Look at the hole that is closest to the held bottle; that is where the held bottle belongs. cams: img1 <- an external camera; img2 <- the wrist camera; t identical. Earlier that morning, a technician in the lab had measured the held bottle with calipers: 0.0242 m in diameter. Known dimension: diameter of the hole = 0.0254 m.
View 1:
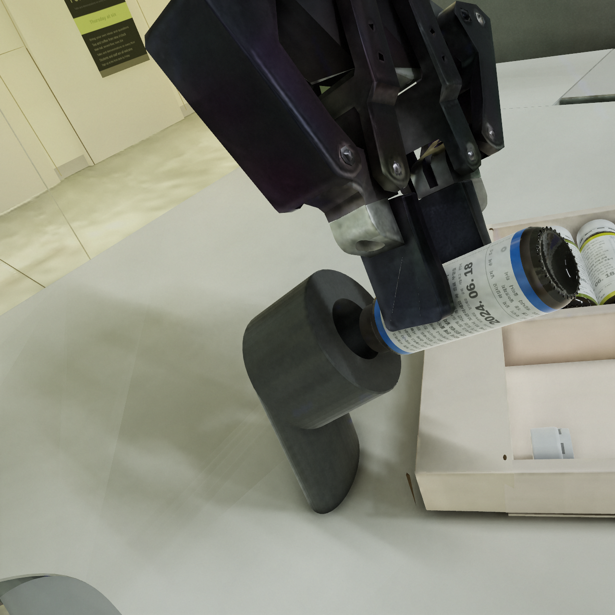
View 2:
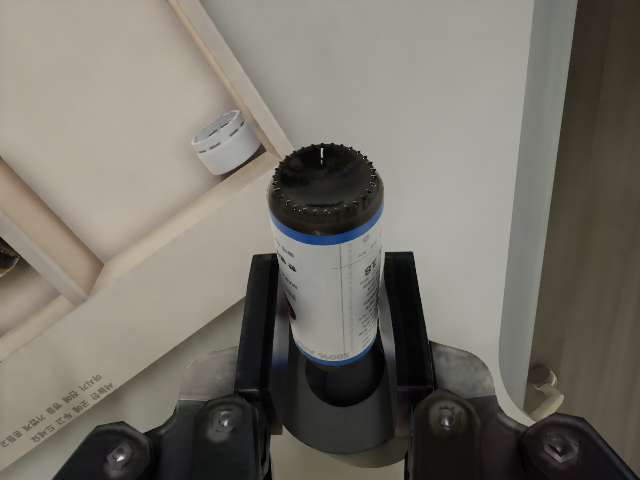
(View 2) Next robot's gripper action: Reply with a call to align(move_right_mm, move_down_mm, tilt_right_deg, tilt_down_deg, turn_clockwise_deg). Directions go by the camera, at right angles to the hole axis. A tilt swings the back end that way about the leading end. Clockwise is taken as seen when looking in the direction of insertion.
align(0.5, 4.1, -14, 9, 0)
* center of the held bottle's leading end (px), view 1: (377,328)
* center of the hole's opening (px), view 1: (356,328)
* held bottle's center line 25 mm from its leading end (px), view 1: (430,309)
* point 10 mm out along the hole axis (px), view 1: (376,315)
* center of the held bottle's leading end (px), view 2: (335,344)
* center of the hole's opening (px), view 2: (344,364)
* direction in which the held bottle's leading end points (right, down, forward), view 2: [0.06, 0.63, 0.77]
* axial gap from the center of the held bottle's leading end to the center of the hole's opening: 7.5 mm
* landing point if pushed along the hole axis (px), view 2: (342,351)
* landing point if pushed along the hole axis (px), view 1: (362,337)

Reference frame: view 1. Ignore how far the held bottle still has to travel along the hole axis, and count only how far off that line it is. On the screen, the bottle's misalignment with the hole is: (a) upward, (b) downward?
(b) downward

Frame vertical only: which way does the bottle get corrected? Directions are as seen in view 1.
Toward the top

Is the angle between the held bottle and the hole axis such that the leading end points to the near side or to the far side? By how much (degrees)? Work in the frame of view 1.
15 deg to the far side

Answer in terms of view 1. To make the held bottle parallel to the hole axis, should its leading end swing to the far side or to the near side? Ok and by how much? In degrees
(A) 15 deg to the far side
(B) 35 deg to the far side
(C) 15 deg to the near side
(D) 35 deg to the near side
C
